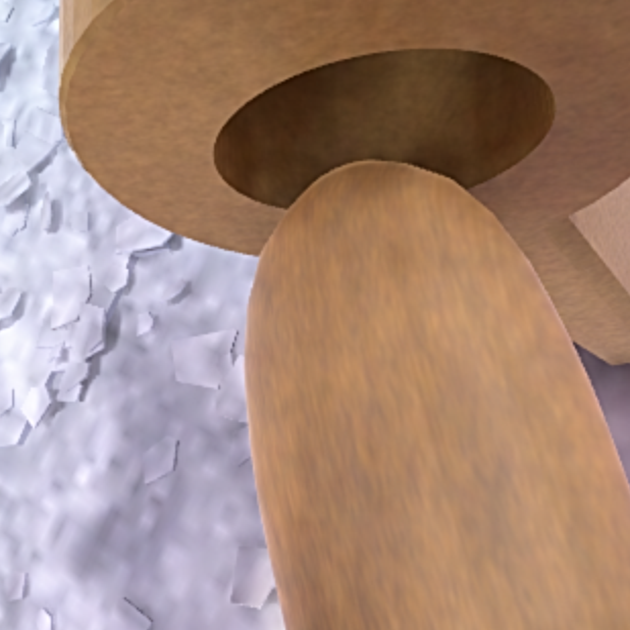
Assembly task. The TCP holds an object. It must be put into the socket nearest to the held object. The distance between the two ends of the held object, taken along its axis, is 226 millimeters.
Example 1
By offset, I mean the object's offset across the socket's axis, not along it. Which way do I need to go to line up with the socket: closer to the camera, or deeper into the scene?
Closer to the camera.

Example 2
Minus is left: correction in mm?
3.4 mm

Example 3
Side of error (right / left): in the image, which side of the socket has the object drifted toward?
Left

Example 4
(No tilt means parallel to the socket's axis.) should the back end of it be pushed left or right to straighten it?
left

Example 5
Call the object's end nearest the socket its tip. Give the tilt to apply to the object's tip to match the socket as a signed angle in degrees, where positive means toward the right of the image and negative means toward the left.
+11°

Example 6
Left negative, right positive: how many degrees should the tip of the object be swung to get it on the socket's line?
11°

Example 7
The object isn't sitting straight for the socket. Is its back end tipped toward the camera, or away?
Toward

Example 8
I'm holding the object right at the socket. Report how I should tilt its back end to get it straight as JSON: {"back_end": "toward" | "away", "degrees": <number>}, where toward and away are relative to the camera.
{"back_end": "away", "degrees": 6}
